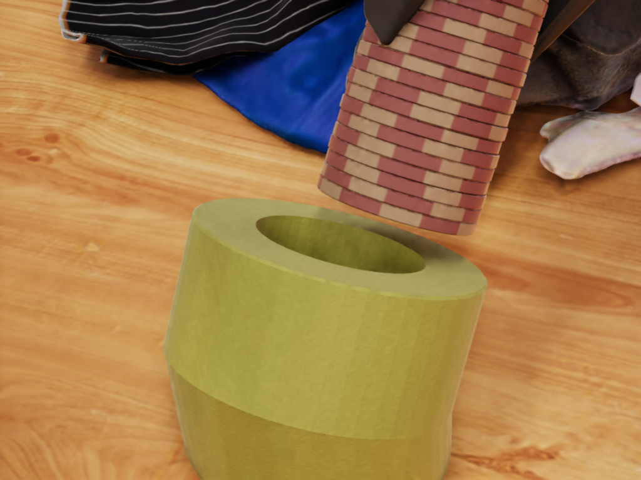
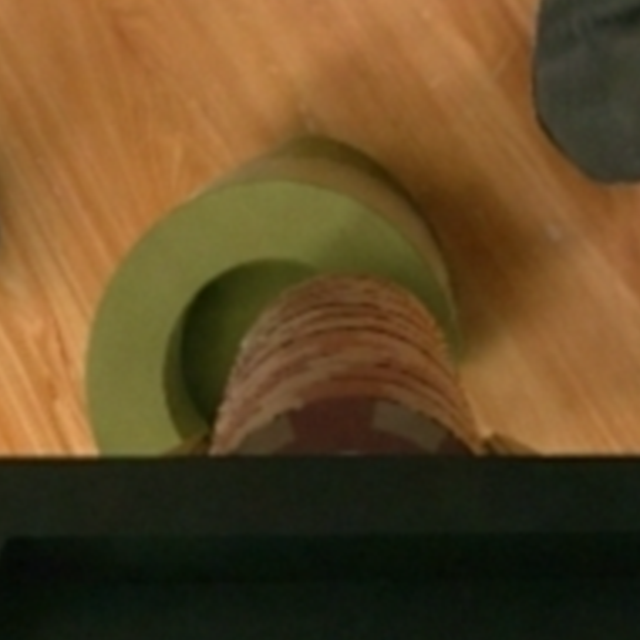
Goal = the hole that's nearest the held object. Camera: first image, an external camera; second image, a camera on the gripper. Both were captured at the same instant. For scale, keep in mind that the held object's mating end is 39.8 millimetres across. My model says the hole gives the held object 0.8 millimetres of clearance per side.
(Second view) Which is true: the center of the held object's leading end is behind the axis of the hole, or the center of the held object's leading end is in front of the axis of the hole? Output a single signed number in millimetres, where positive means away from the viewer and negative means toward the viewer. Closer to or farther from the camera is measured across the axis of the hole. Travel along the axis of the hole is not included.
-4.6
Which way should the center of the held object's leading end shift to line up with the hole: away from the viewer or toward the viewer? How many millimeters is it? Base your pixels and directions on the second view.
away, 4.6 mm
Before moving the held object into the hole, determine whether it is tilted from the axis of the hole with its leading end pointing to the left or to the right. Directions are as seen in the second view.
left
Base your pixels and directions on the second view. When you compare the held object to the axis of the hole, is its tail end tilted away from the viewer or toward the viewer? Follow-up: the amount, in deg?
toward, 2°
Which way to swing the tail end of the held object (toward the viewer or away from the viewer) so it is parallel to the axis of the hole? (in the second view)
away
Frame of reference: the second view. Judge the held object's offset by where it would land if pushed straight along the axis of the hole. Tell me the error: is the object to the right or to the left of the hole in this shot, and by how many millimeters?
To the right, 13.4 millimeters
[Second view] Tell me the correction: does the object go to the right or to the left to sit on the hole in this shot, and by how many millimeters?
To the left, 13.4 millimeters
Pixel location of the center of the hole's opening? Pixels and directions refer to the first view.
(341, 243)
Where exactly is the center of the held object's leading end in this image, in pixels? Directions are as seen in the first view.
(395, 209)
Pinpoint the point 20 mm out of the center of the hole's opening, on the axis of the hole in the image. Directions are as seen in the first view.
(361, 161)
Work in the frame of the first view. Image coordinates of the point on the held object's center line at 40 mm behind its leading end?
(444, 48)
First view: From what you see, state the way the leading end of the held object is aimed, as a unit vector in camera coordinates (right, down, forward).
[-0.28, 0.94, 0.17]
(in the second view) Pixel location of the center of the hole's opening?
(271, 371)
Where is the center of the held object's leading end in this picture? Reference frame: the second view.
(343, 386)
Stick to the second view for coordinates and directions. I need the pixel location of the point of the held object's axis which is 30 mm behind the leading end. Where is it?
(345, 452)
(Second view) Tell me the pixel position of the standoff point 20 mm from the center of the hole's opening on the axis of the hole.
(254, 411)
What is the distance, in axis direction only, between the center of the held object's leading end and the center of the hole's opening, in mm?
9.0 mm
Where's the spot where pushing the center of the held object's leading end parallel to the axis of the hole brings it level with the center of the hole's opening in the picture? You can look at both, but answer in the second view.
(347, 369)
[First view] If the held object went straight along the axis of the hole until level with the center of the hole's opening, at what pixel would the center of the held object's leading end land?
(385, 245)
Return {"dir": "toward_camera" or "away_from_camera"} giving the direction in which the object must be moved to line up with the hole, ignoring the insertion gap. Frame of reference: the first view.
{"dir": "toward_camera"}
